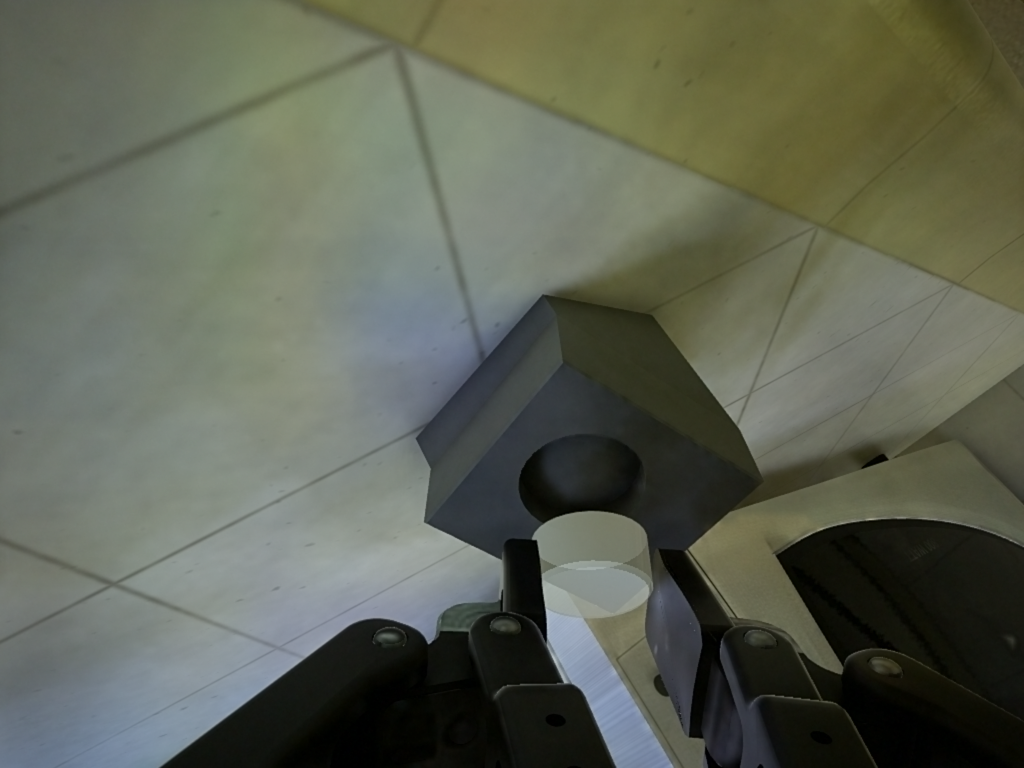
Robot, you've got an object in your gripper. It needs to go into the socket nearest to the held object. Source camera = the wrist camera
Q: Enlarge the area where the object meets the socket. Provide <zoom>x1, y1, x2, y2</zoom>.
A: <zoom>450, 370, 700, 620</zoom>
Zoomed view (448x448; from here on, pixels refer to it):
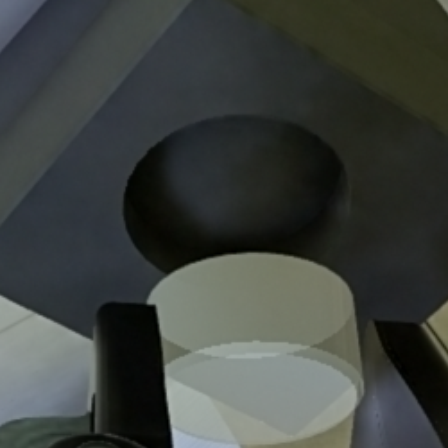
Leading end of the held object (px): (249, 308)
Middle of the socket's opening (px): (236, 206)
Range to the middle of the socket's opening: 17.2 cm
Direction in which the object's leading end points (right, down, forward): [0.01, -0.74, 0.67]
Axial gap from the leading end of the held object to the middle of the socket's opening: 8 mm
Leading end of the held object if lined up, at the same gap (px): (242, 245)
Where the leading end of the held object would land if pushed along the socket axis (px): (243, 268)
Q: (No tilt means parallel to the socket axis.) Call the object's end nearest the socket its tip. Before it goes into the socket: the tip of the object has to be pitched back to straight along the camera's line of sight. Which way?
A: Away from the lens
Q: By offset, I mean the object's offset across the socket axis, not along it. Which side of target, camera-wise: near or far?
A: Far.
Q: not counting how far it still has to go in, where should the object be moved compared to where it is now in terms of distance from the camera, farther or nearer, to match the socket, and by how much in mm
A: nearer, 11 mm
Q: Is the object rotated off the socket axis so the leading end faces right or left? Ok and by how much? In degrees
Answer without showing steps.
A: Right, 4°
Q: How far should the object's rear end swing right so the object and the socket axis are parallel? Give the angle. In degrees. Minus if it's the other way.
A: 4
